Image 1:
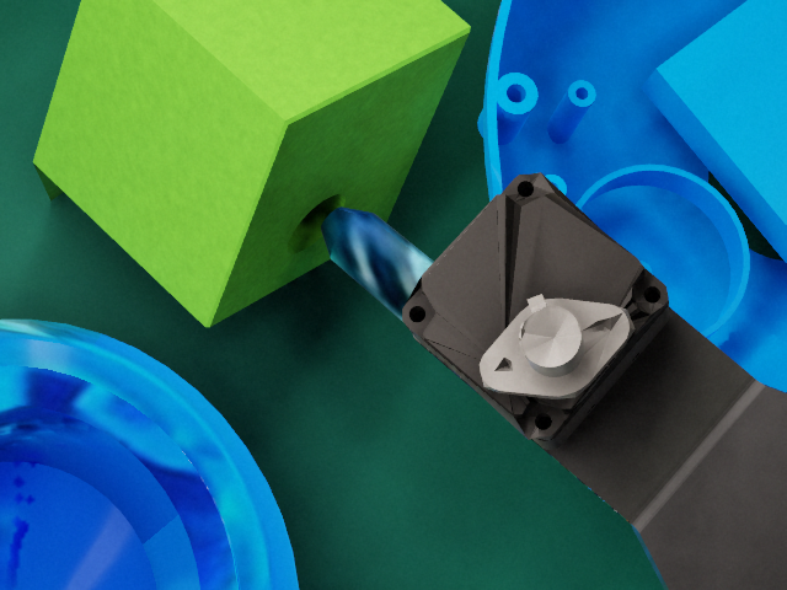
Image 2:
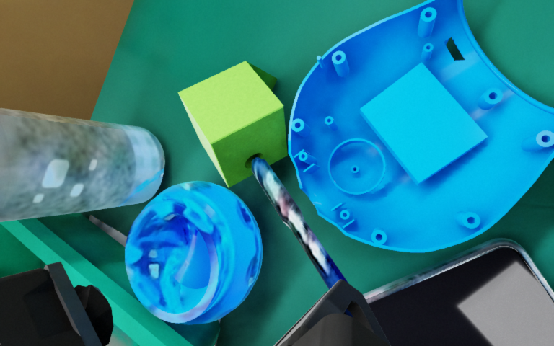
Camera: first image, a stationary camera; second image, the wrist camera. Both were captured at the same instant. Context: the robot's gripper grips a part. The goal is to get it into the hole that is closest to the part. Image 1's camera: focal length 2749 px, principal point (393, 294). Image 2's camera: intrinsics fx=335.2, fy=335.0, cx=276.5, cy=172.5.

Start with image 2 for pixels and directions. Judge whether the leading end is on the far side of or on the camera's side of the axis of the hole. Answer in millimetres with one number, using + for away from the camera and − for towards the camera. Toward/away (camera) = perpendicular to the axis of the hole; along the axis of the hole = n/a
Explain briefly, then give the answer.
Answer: Image 2: leading end at (255, 160), hole at (254, 160)
Image 1: leading end at (331, 218), hole at (316, 224)
Let g be the gap along the axis, d the offset away from image 2's camera, and s the offset to the right in image 2
s ≈ 0.9 mm
In image 2 it looks 0.2 mm out along the axis: 0.85 g + 0.53 d = 0.2
In image 1 it looks -2.7 mm across the axis (down is positive): 0.53 d - 0.85 s = -2.7
Solving: g = 2.5 mm, d = -3.7 mm
Answer: -3.7
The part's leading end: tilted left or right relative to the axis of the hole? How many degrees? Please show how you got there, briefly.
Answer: Leading end at (255, 160)
50 mm back along its center line: (291, 214)
If it were straight, that would be at (294, 216)
The difference has a component of 1.5 px left
At about 1.62 px/mm, that's 1.5 / 1.62 = 0.9 mm
Its tail end leans asin(0.9 / 50) = 1° that way, so its leading end points right
Answer: Right, 1°
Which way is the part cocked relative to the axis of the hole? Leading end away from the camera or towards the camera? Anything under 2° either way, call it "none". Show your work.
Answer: If it were straight, the part would be seen about 58° from end-on
It's seen about 52° from end-on
Its tail end leans 58 - 52 = 6° towards the camera, so its leading end points away from the camera
Answer: Away
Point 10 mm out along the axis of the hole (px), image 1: (352, 257)
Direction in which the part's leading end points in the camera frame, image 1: [-0.70, -0.59, 0.41]
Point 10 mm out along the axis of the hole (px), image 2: (261, 170)
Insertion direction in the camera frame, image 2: [-0.52, -0.72, 0.47]
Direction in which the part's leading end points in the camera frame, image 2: [-0.47, -0.68, 0.56]
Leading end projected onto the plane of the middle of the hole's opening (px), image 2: (253, 157)
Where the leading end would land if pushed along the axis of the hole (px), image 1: (322, 209)
